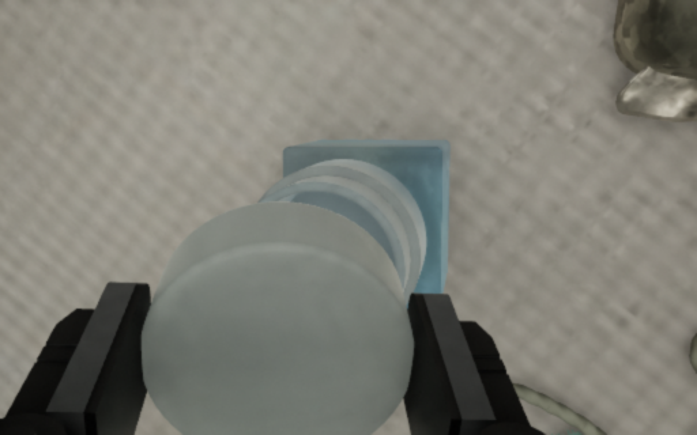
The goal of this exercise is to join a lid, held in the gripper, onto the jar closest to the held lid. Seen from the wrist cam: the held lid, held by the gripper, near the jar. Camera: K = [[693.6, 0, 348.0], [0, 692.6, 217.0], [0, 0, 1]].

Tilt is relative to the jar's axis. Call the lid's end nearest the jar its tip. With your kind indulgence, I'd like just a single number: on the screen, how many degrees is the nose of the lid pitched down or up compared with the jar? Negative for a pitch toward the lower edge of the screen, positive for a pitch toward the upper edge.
+17°

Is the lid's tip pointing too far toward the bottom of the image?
No

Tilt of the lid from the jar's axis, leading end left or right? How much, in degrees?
left, 13°
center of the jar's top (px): (316, 270)
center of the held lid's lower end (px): (281, 310)
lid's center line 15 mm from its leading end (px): (279, 355)
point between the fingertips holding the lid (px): (279, 340)
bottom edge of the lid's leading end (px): (284, 405)
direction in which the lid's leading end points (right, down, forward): [-0.06, -0.44, 0.90]
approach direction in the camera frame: [0.18, -0.16, 0.97]
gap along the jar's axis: 0.034 m
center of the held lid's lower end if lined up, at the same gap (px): (278, 308)
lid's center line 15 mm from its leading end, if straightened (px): (259, 333)
